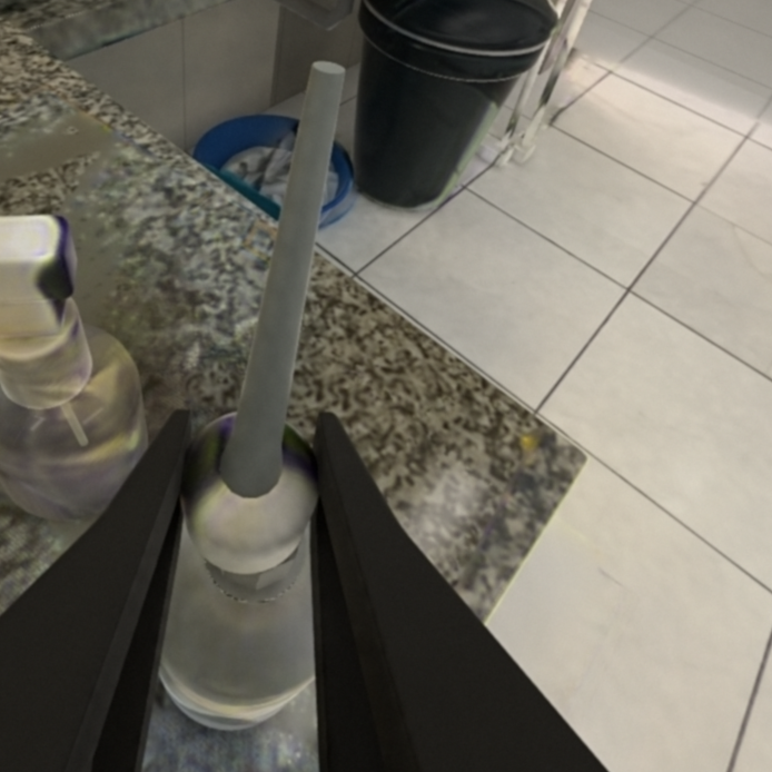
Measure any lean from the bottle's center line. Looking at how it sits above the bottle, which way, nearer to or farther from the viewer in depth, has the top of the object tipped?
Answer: Toward the viewer
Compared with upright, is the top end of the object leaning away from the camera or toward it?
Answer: toward
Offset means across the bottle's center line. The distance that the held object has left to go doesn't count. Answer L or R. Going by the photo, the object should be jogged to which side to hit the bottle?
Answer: R
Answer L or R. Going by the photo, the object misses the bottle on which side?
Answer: L
